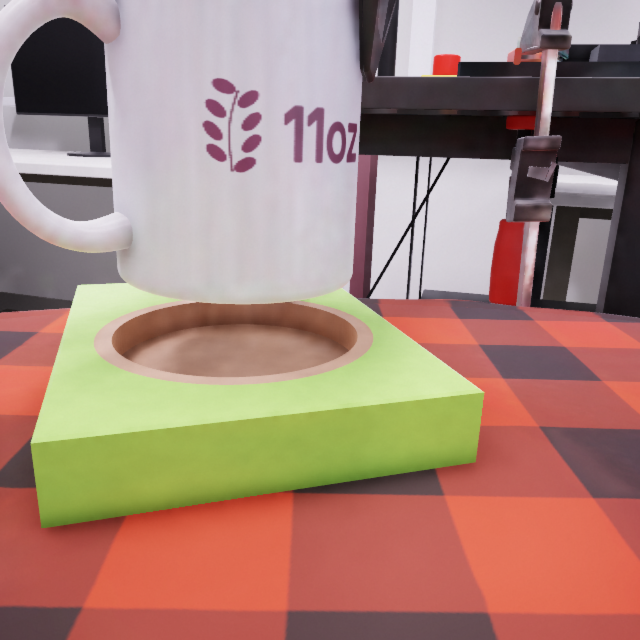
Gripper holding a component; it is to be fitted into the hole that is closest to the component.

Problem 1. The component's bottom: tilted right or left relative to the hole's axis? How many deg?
left, 1 deg

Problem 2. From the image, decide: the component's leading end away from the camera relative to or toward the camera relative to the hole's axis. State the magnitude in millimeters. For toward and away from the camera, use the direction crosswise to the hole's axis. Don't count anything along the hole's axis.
away, 10.8 mm

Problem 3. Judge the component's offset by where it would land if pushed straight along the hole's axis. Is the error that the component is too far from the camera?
Yes

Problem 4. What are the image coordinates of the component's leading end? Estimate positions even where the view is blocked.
(238, 275)

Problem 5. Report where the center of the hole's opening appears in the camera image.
(238, 331)

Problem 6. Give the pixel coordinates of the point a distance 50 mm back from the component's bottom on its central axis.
(239, 132)

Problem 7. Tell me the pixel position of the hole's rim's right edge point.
(355, 329)

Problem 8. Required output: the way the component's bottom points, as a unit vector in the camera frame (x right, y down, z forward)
[-0.05, 0.95, 0.31]

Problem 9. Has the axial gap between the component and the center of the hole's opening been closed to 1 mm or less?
no

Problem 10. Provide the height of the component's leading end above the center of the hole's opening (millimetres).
17.9 mm

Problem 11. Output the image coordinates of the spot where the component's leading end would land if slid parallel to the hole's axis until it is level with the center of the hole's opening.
(238, 322)

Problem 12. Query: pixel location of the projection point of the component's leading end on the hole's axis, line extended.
(237, 282)
